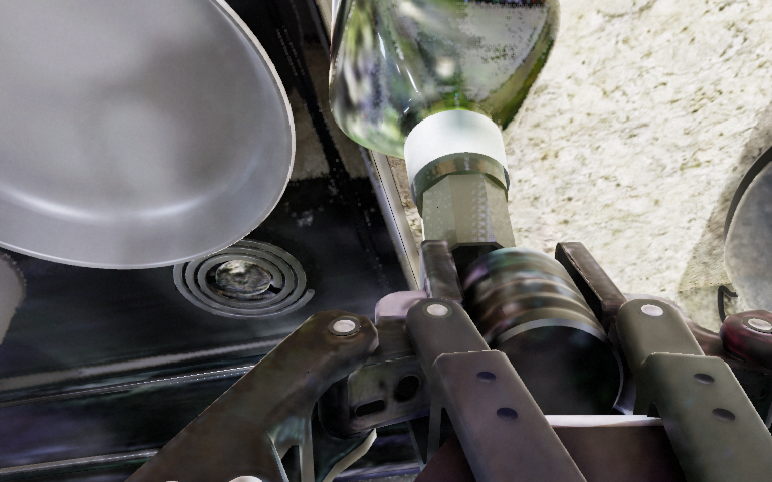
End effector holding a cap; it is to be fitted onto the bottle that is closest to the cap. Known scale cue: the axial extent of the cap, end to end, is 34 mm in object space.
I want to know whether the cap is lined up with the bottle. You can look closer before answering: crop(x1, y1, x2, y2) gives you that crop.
crop(330, 110, 700, 480)
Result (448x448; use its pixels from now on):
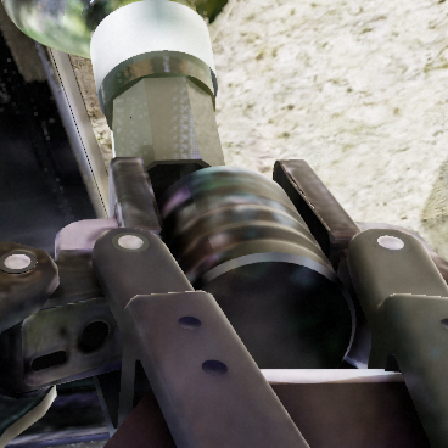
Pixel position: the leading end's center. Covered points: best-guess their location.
[220, 234]
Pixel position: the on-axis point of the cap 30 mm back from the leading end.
[256, 321]
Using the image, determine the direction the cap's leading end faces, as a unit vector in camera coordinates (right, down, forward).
[-0.02, -0.40, 0.92]
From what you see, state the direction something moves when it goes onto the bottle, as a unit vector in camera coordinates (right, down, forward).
[-0.03, -0.77, 0.64]
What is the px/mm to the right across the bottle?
4.4
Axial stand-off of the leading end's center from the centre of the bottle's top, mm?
18.5 mm
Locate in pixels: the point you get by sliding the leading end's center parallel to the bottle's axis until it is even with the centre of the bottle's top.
[206, 164]
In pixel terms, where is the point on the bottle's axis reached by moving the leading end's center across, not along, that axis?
[183, 262]
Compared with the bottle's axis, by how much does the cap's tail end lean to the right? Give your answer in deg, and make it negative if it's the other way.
+5
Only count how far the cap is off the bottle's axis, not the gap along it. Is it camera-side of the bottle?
Yes.
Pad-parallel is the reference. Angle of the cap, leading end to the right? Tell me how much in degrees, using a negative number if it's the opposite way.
0
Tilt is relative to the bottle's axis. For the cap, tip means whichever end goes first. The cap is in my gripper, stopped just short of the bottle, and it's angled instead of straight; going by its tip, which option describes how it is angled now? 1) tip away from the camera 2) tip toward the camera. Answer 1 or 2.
1
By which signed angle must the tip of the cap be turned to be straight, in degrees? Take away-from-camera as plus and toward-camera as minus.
-26°
